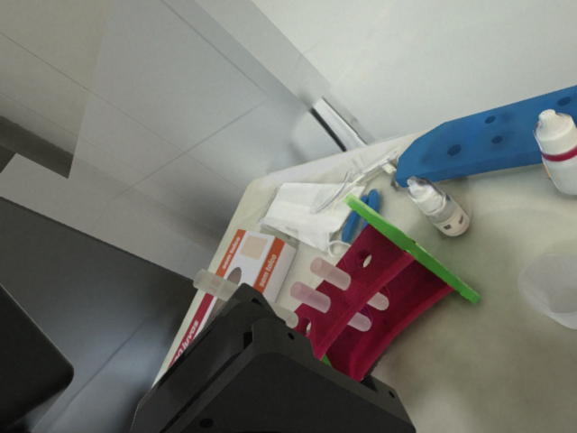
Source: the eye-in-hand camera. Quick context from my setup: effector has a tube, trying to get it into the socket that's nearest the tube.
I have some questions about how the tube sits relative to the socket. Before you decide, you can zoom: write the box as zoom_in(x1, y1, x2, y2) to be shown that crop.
zoom_in(240, 280, 340, 380)
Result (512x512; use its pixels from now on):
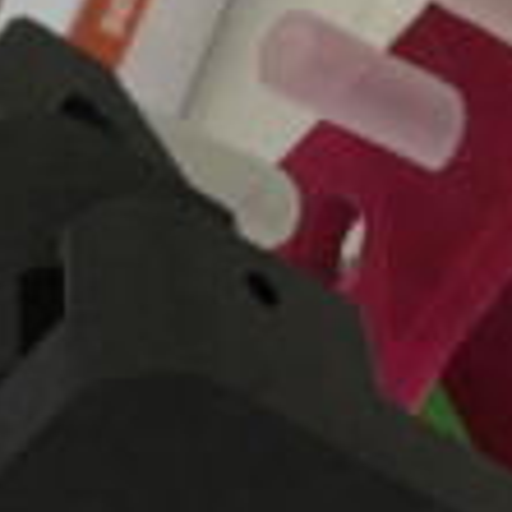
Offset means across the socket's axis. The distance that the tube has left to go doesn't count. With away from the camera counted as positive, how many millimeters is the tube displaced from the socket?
-3.1 mm
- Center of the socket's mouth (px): (326, 237)
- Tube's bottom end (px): (288, 220)
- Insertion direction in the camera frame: [0.72, 0.48, 0.50]
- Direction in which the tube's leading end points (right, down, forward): [0.72, 0.49, 0.48]
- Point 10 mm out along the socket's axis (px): (273, 214)
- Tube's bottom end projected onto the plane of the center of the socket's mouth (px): (340, 243)
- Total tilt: 1°
